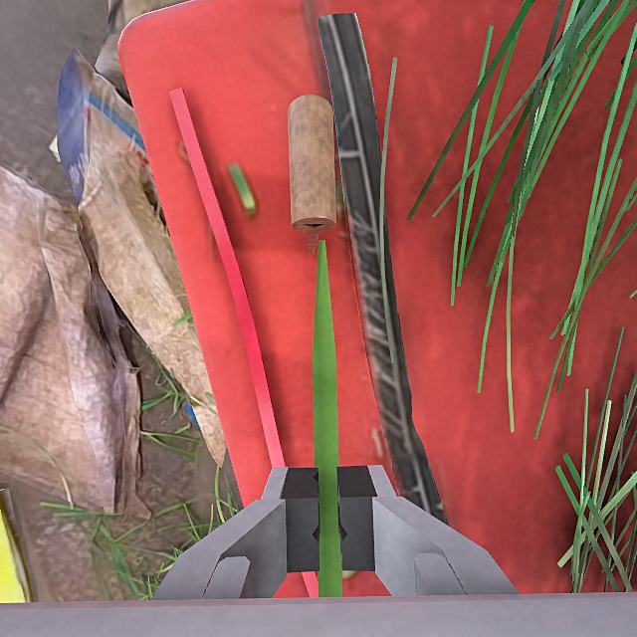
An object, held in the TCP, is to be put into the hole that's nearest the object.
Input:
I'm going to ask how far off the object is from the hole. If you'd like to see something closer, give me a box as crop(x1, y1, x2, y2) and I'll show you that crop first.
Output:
crop(250, 180, 380, 310)
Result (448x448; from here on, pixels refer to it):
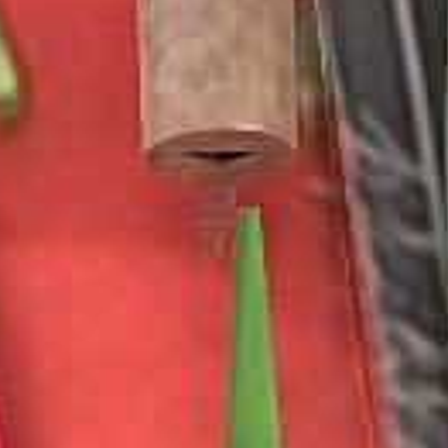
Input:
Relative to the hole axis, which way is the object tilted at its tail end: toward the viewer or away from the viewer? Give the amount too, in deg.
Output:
Toward, 4°
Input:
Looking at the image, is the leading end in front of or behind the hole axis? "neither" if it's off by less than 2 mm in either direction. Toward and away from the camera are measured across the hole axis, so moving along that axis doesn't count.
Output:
In front
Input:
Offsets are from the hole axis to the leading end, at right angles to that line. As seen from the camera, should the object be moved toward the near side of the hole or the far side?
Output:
far
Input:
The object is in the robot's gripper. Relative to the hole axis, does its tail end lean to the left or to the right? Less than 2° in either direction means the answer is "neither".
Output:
neither
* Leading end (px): (247, 209)
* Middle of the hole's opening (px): (220, 158)
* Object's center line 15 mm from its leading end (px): (251, 367)
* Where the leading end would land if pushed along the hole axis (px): (244, 142)
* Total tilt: 4°
